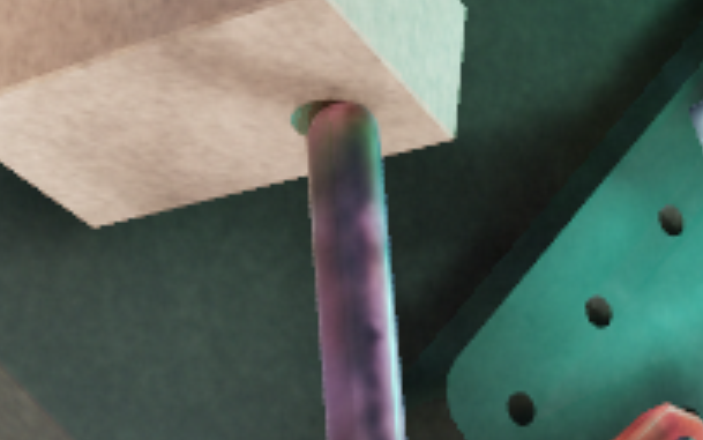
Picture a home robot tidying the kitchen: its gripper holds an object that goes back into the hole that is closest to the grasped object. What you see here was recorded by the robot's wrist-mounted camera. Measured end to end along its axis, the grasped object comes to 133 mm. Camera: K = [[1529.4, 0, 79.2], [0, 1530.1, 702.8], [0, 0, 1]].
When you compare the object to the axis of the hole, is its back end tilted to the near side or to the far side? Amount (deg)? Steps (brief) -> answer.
If it were straight, the object would be seen about 60° from end-on
It's seen about 57° from end-on
Its back end leans 60 - 57 = 3° to the near side, so its leading end points to the far side
Answer: Near side, 3 deg
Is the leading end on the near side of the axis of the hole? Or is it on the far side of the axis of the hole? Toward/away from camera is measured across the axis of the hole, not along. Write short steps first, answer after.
Leading end at [341, 117], hole at [330, 120]
Gap along the axis ≈ 2.3 mm
Pushed straight in, it lands at [343, 101]
Its miss has a component of 20.1 px to the near side
Scale that way ≈ 4.21 px/mm
Offset = 20.1 / 4.21 = 4.8 mm
Answer: Near side
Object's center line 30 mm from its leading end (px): [358, 334]
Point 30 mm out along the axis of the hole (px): [308, 338]
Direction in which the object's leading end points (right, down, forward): [-0.03, -0.97, 0.23]
